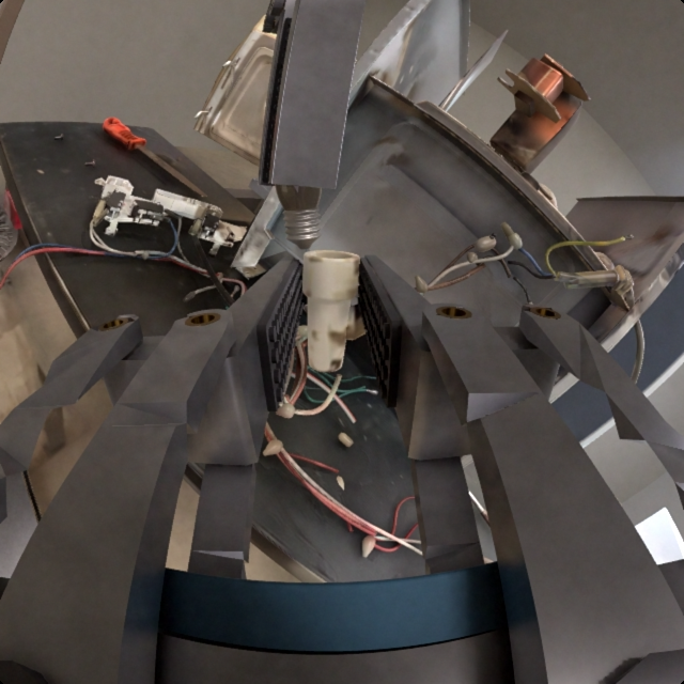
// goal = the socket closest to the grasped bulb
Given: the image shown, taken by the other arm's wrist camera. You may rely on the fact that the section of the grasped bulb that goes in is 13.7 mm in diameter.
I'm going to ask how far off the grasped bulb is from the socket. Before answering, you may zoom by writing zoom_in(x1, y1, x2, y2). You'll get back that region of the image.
zoom_in(210, 120, 380, 290)
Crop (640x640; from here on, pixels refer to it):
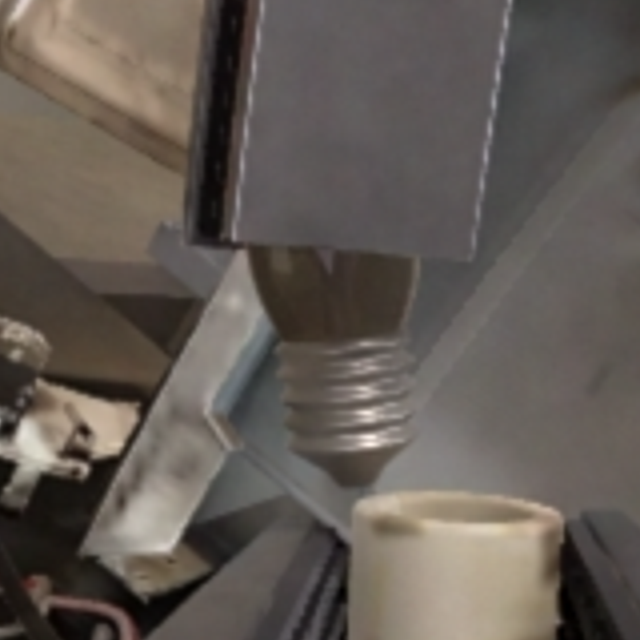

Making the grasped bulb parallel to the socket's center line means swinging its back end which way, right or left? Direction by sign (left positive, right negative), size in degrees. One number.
-8

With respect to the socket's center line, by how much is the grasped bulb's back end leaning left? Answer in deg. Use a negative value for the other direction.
8

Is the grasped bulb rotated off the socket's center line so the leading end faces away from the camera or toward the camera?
Away

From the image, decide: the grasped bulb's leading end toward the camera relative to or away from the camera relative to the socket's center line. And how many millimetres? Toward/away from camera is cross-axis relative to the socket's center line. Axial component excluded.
Can't tell exactly from this view: somewhere between 0.0 mm and 10.0 mm away. I'd look again from closer, or from another side.

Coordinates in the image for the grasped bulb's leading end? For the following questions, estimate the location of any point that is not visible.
(357, 485)

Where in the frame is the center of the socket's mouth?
(458, 507)

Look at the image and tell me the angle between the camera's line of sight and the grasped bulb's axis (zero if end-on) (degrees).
77 degrees

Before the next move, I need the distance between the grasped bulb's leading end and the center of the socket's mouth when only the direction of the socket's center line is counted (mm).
1.6 mm

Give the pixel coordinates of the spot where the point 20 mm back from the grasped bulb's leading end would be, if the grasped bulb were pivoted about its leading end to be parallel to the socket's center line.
(367, 290)

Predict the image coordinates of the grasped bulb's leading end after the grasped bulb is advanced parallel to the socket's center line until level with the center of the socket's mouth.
(357, 501)
